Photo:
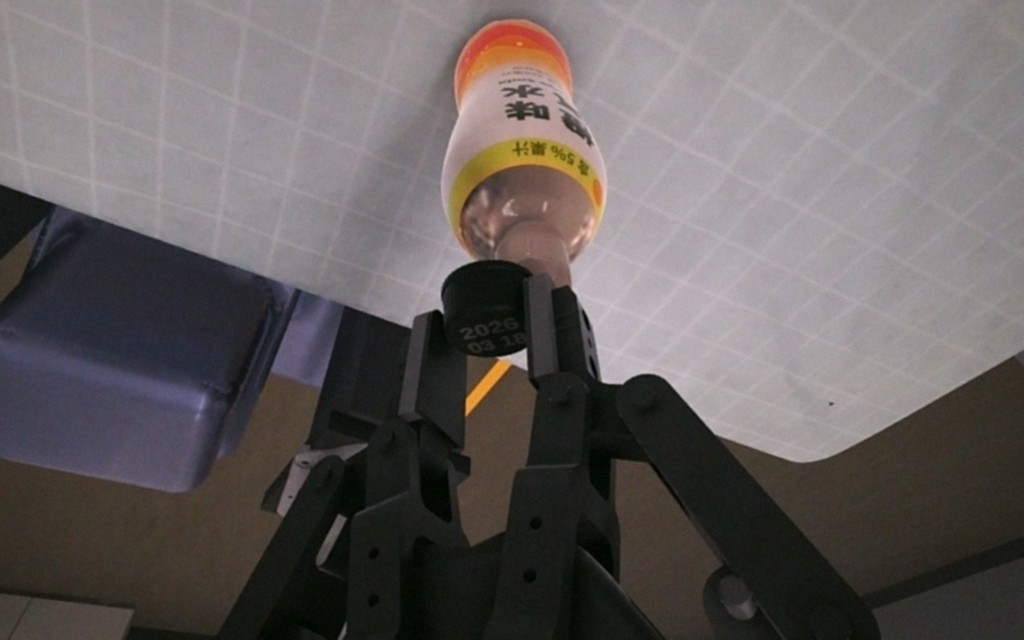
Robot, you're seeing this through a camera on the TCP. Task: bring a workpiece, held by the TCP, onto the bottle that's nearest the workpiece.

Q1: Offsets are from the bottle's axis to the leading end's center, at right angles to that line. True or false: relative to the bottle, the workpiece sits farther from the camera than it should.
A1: False

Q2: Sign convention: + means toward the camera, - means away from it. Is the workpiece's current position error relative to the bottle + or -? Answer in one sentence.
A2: The error is +.

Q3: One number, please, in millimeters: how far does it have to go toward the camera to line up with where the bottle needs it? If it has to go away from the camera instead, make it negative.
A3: -5 mm

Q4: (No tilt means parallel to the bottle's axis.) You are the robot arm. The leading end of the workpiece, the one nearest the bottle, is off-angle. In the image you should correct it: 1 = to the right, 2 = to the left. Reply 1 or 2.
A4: 1

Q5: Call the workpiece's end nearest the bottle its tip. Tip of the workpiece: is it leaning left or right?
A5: Left.

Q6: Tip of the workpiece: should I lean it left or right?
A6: Right.

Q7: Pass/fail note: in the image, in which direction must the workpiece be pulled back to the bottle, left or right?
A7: Right

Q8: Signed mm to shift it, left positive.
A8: -14 mm

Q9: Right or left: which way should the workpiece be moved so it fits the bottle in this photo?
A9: right

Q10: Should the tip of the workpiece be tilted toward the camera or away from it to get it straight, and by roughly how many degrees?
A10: Away from the camera, 12°

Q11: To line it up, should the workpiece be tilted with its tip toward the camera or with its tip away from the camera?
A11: Tilt it 12° with its tip away from the camera.

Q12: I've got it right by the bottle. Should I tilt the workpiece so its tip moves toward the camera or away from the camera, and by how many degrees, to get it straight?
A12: Tip away from the camera, 12°
